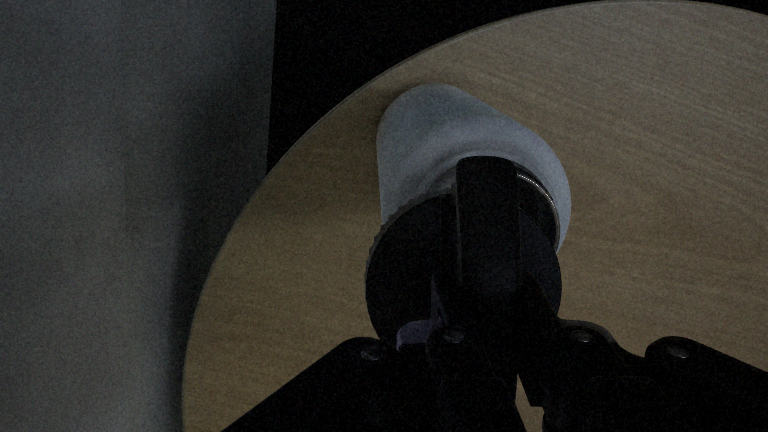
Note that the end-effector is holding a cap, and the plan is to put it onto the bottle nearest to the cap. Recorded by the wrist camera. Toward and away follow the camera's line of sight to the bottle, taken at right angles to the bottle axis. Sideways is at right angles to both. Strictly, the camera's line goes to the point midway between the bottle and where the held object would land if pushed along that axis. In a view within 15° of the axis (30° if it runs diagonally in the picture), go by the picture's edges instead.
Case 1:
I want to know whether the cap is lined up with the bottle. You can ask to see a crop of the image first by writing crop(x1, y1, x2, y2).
crop(260, 72, 620, 432)
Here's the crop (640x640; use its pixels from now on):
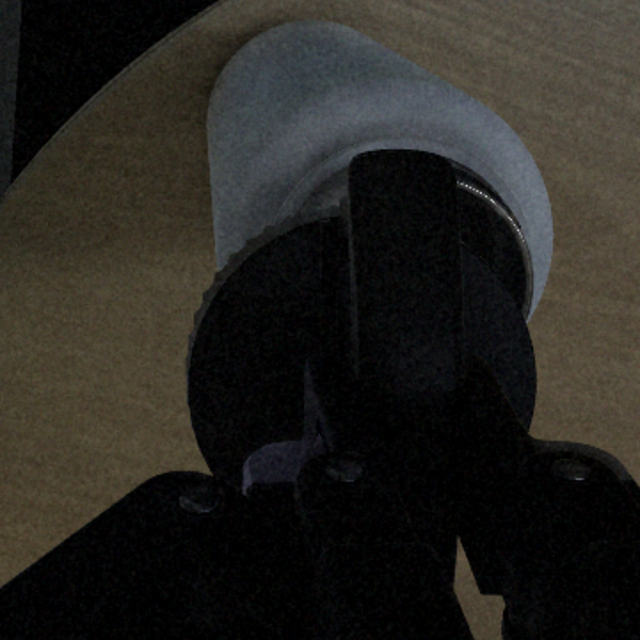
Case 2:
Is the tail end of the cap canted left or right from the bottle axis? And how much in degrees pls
right, 5°
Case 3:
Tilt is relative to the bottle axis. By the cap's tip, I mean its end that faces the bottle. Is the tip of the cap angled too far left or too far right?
Too far left
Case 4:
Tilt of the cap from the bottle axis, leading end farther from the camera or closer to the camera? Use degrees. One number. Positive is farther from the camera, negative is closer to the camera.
9
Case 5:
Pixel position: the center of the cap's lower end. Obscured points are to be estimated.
(347, 364)
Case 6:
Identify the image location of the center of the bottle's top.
(412, 293)
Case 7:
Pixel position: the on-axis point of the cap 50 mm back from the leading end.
(392, 431)
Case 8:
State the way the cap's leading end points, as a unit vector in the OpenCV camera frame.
[-0.03, -0.11, 0.99]
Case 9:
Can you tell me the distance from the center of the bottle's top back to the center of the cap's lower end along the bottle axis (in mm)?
24 mm
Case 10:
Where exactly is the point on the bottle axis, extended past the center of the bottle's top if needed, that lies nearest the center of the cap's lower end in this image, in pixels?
(435, 330)
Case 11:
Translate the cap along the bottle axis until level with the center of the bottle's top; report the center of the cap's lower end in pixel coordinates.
(333, 324)
